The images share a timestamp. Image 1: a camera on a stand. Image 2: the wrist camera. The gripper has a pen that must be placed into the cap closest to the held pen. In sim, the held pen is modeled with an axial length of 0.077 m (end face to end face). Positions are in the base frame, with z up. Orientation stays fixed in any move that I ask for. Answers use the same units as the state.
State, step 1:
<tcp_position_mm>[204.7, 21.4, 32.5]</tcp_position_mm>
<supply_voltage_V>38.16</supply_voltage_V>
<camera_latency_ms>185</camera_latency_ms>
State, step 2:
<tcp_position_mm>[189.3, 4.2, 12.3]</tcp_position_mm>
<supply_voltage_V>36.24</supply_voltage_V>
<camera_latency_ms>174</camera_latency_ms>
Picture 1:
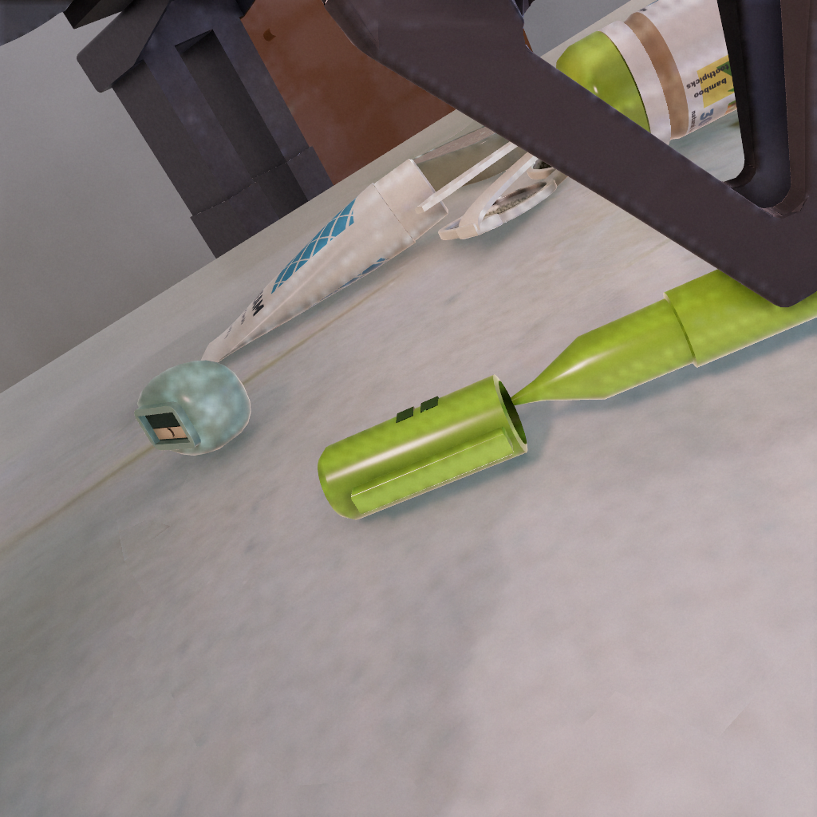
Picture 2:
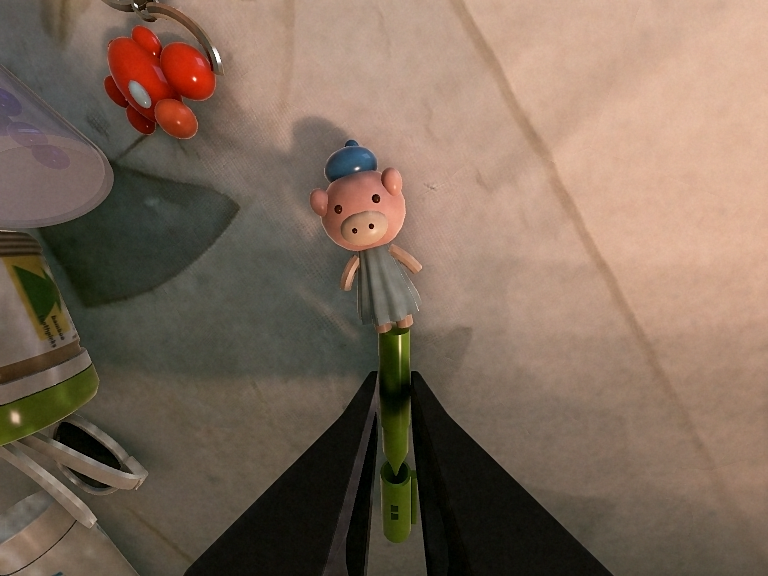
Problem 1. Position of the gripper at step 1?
[204.7, 21.4, 32.5]
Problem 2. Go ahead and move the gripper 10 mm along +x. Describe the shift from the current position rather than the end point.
[10.0, 0.0, 0.0]
